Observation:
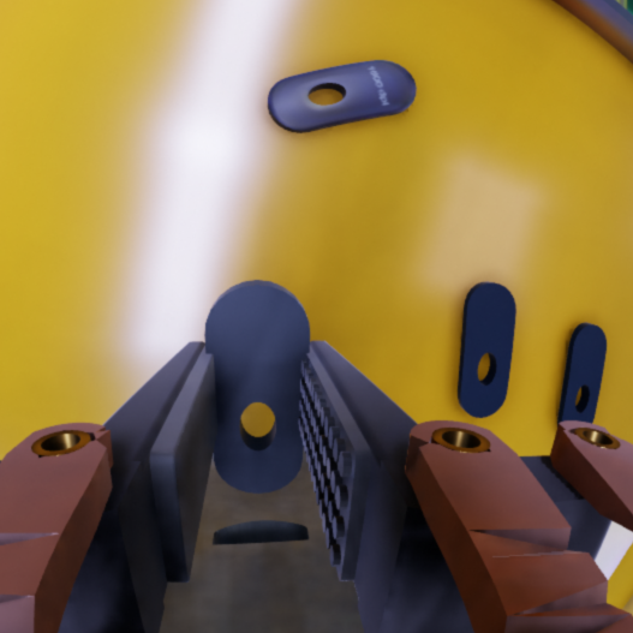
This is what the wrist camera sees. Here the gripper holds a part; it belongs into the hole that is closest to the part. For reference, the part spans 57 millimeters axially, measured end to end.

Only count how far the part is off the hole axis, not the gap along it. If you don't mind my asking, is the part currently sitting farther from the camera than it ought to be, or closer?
farther

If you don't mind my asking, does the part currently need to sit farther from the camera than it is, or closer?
closer

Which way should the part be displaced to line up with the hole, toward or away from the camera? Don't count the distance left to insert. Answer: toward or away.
toward

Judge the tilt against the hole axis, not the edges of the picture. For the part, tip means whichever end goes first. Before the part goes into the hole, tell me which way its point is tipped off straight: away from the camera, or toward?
Away

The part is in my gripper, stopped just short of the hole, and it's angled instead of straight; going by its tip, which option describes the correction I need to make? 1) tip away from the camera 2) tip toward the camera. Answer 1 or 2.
2

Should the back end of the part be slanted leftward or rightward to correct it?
It should be slanted leftward.

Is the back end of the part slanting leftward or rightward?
It slants rightward.

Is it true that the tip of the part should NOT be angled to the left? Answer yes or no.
yes
